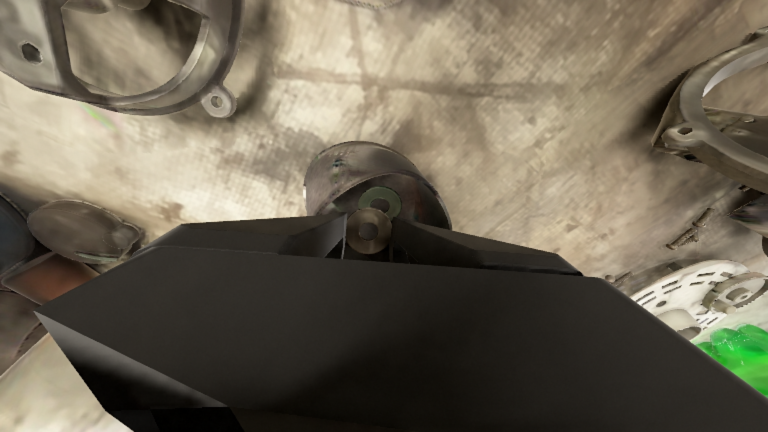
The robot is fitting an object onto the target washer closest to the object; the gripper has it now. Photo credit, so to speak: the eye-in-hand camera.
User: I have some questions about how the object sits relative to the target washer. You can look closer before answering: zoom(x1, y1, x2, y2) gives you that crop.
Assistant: zoom(320, 160, 430, 270)
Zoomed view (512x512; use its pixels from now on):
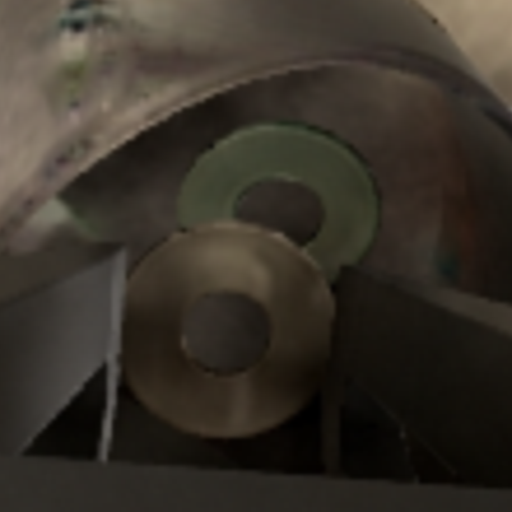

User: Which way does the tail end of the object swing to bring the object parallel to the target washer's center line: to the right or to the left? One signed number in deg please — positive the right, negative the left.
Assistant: -1

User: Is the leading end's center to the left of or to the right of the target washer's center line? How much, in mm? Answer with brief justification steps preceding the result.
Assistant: Leading end at [226, 328], target washer at [280, 217]
Gap along the axis ≈ 26.6 mm
Pushed straight on, it lands at [224, 201]
Its miss has a component of 54.5 px to the left
Scale that way ≈ 7.82 px/mm
Offset = 54.5 / 7.82 = 7.0 mm
So: 7.0 mm left

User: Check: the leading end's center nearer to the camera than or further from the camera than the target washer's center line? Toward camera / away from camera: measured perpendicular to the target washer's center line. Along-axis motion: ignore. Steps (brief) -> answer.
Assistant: Leading end at [226, 328], target washer at [280, 217]
Gap along the axis ≈ 26.6 mm
Pushed straight on, it lands at [224, 201]
Its miss has a component of 18.9 px nearer to the camera
Scale that way ≈ 6.7 px/mm
Offset = 18.9 / 6.7 = 2.8 mm
So: Nearer

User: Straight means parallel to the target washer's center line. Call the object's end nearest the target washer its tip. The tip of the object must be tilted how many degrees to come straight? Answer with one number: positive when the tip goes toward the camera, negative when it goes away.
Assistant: +20°

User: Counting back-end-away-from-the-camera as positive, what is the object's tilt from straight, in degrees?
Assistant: -20 degrees

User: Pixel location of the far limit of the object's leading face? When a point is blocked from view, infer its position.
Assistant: [233, 431]

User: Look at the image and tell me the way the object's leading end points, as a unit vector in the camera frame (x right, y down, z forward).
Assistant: [-0.08, -0.24, 0.97]
